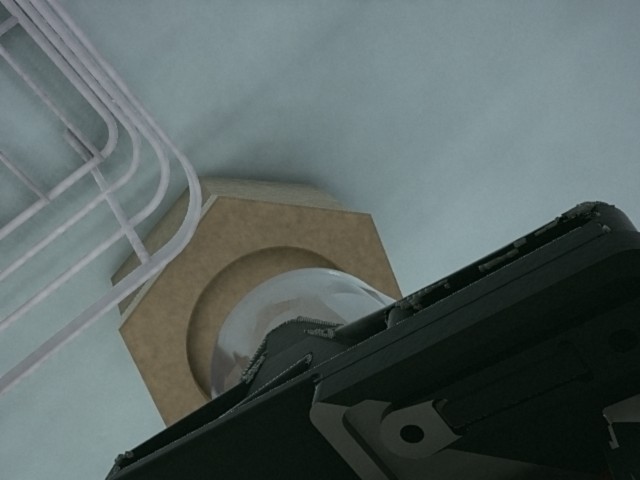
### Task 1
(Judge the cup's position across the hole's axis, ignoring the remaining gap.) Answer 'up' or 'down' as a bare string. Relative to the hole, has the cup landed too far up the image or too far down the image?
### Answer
down
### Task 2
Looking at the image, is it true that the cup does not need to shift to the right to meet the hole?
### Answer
Yes
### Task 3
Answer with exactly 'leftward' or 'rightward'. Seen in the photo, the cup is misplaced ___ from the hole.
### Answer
rightward
